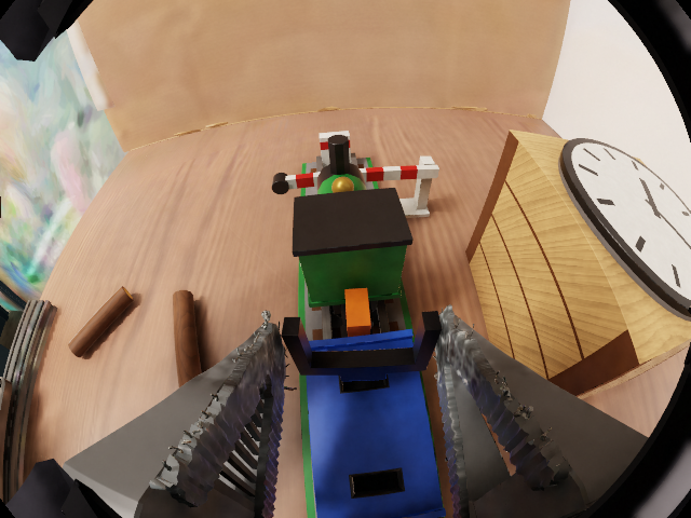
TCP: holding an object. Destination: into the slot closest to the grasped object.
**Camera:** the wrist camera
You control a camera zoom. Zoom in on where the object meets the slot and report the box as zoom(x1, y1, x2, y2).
zoom(300, 310, 410, 420)
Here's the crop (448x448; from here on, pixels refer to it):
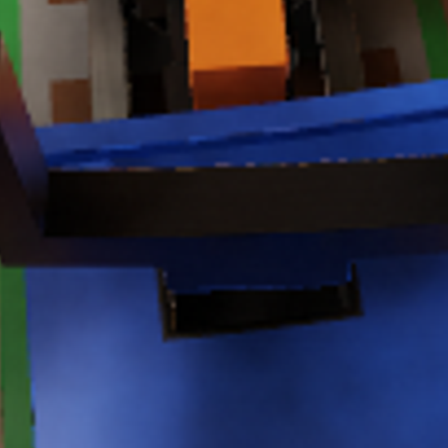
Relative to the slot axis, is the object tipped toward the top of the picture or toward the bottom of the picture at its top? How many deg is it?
Up, 8°
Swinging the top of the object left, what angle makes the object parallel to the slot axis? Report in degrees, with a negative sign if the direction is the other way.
-1
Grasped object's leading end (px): [256, 263]
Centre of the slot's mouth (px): [257, 282]
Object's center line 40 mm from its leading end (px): [249, 79]
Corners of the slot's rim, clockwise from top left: [163, 254], [341, 233], [353, 309], [170, 331]
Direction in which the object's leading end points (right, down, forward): [0.07, 0.72, 0.70]
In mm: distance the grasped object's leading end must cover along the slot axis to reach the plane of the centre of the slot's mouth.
Can't tell exactly when looking along the axis: roughly 5 to 20 mm. A side view would settle it.
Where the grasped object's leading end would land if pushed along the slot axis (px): [256, 283]
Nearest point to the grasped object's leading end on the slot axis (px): [258, 262]
